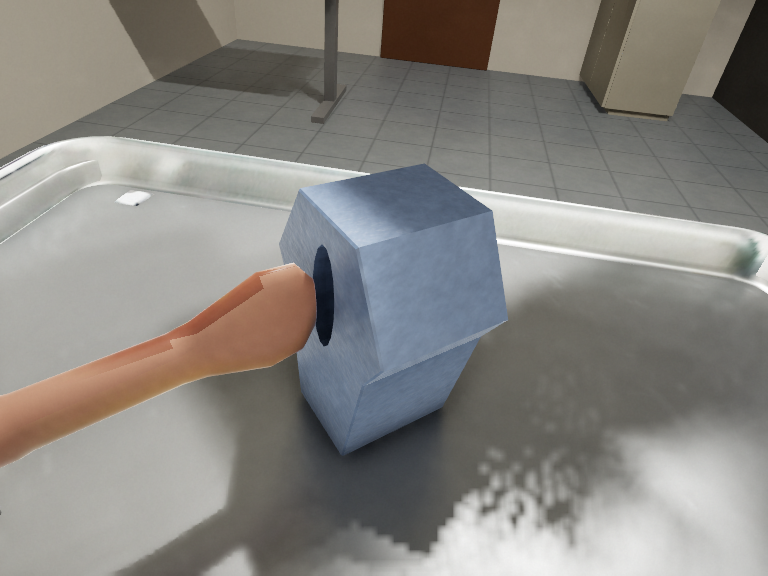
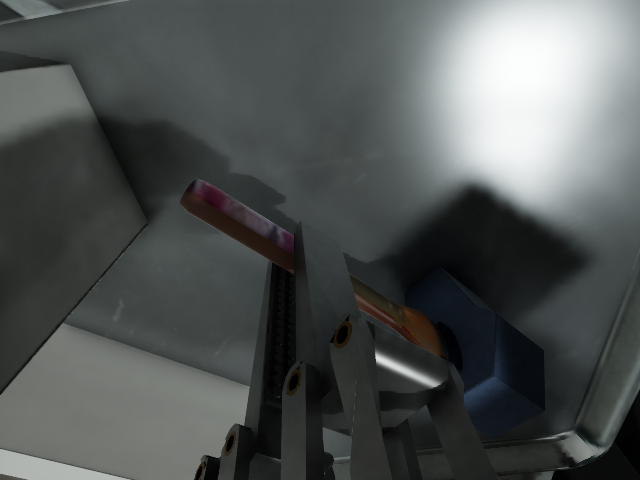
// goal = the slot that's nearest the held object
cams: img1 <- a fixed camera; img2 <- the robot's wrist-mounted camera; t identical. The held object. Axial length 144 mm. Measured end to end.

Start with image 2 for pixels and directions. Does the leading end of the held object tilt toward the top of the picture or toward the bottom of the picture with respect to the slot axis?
up
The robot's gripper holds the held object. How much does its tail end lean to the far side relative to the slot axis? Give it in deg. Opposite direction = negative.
4
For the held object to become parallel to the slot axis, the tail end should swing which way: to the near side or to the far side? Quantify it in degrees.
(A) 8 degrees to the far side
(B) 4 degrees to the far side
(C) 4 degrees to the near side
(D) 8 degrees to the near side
C
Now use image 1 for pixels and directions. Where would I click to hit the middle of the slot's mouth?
(323, 299)
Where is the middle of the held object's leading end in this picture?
(313, 302)
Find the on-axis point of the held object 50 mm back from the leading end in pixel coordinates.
(119, 382)
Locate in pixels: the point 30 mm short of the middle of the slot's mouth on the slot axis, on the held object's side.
(214, 333)
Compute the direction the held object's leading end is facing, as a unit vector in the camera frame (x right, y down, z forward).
[0.80, -0.34, 0.49]
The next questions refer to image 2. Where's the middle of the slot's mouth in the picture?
(447, 347)
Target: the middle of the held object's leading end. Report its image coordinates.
(443, 345)
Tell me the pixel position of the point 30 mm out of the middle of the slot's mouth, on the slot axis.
(407, 320)
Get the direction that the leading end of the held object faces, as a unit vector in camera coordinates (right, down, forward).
[0.81, 0.51, 0.28]
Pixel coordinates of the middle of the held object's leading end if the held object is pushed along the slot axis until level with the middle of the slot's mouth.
(446, 347)
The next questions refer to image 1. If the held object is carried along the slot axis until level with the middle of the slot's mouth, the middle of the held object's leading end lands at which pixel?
(323, 299)
